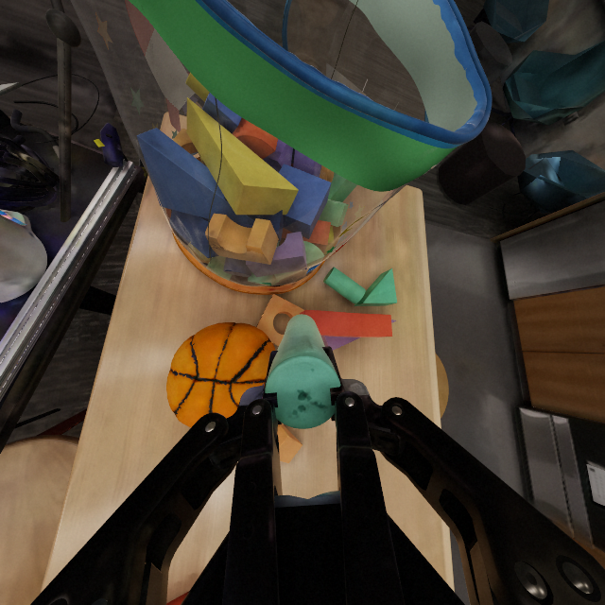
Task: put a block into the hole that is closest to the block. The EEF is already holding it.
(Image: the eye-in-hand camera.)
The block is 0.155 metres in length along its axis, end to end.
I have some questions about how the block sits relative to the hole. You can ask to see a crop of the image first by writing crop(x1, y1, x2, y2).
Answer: crop(240, 250, 390, 400)
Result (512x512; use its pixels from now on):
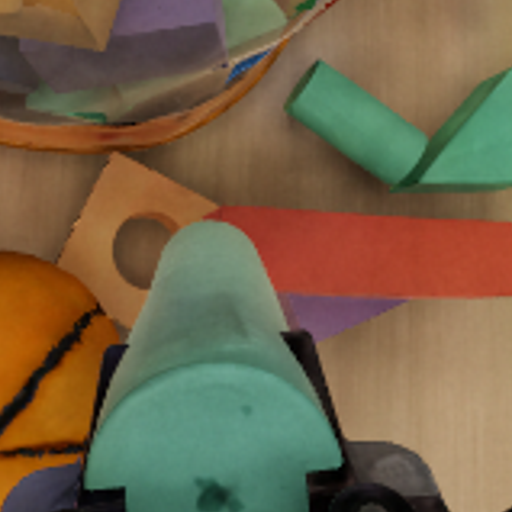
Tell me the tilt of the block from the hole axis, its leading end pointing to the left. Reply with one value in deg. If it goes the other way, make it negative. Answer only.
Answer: -15
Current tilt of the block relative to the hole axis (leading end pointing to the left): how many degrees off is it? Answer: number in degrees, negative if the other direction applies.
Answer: -15
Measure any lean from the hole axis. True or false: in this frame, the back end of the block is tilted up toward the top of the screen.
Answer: False
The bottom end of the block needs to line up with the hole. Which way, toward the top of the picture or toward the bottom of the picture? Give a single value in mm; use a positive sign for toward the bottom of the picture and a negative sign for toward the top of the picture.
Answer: -16
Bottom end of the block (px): (210, 270)
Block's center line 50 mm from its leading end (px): (210, 304)
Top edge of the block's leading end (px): (210, 219)
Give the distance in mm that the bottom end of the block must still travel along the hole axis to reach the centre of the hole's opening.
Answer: Unclear when looking along the axis: roughly 89 to 125 mm. A side view would settle it.
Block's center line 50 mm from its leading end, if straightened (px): (255, 258)
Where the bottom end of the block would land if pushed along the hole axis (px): (158, 283)
